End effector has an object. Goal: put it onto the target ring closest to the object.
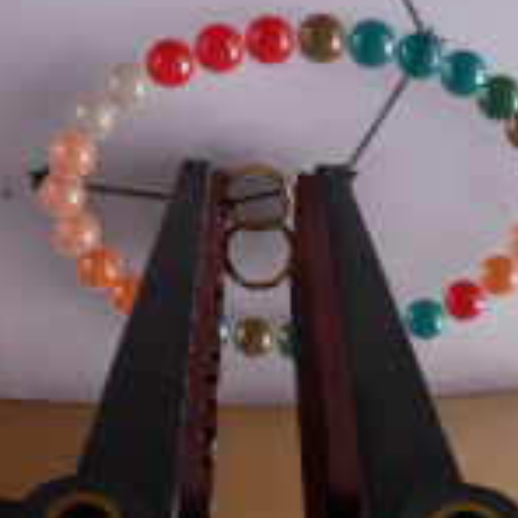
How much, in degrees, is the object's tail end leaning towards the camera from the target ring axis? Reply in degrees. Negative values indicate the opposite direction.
22

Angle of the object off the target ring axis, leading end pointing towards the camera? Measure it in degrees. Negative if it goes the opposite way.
-22

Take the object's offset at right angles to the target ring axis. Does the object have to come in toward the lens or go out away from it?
in

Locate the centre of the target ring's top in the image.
(256, 203)

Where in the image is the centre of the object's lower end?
(256, 251)

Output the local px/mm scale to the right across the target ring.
6.0

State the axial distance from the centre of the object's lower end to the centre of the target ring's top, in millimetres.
4.9

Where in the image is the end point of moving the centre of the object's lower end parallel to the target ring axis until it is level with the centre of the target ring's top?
(256, 236)
